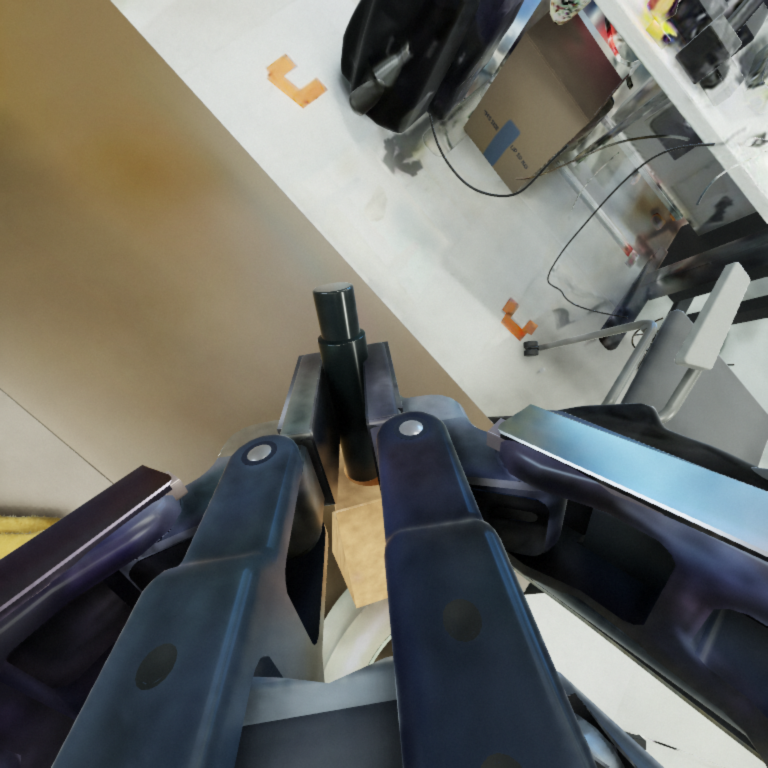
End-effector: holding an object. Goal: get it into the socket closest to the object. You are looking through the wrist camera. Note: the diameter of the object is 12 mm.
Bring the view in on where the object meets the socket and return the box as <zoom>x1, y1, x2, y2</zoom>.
<zoom>250, 330, 470, 550</zoom>
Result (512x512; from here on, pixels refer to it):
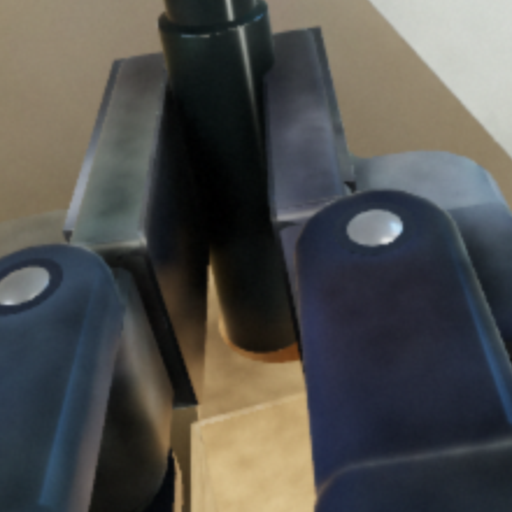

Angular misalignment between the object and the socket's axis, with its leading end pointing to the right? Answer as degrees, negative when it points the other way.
2

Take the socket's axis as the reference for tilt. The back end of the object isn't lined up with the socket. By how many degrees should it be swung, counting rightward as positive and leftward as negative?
+2°

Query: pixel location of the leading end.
(268, 321)

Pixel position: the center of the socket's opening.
(283, 314)

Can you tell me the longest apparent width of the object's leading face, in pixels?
89

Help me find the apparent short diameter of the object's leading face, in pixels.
62

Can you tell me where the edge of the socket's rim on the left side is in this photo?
(218, 324)

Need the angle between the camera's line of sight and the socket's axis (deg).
48

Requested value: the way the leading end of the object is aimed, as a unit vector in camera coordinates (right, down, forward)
[0.11, 0.86, 0.49]

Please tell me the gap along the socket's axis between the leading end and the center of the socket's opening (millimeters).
0.9

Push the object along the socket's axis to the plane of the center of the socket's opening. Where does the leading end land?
(269, 326)
